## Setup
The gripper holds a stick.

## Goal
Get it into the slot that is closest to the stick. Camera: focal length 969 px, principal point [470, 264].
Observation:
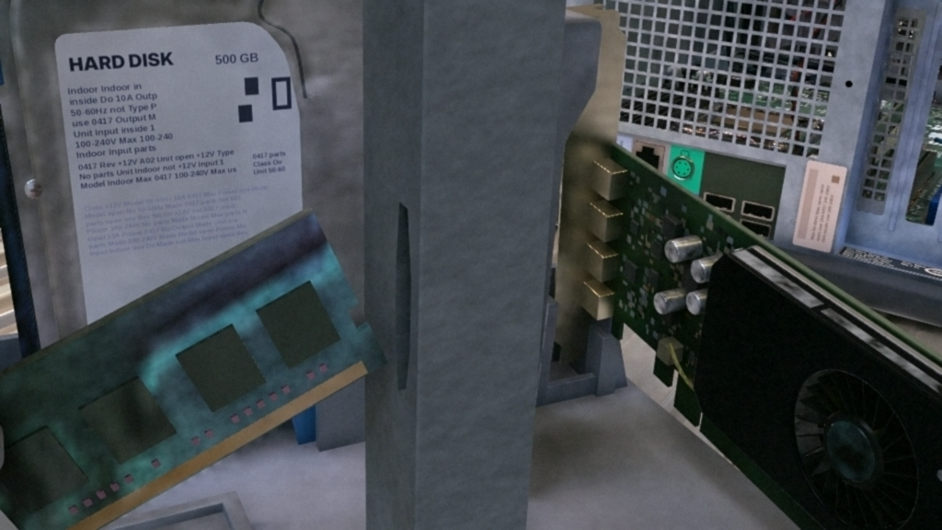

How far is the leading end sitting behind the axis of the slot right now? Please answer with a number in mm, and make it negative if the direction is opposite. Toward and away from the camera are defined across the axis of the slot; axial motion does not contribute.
1
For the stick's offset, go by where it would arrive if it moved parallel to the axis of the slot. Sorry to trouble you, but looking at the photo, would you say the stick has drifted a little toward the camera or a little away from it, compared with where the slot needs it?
away
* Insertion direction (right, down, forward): [0.90, -0.14, 0.41]
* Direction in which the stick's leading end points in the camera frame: [0.85, -0.48, 0.21]
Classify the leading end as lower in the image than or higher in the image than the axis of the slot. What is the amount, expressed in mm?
4 mm higher
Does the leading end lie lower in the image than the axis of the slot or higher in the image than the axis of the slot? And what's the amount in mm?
4 mm higher
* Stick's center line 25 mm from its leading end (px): [204, 369]
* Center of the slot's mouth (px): [403, 305]
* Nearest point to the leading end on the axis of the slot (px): [356, 313]
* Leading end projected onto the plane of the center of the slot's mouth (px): [397, 280]
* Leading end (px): [351, 288]
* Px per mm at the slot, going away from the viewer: 2.2
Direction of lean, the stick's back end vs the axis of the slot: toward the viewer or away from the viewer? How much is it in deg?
12° away
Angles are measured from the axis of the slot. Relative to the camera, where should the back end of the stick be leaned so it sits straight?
Toward the camera
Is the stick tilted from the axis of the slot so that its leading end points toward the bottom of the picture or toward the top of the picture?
Up
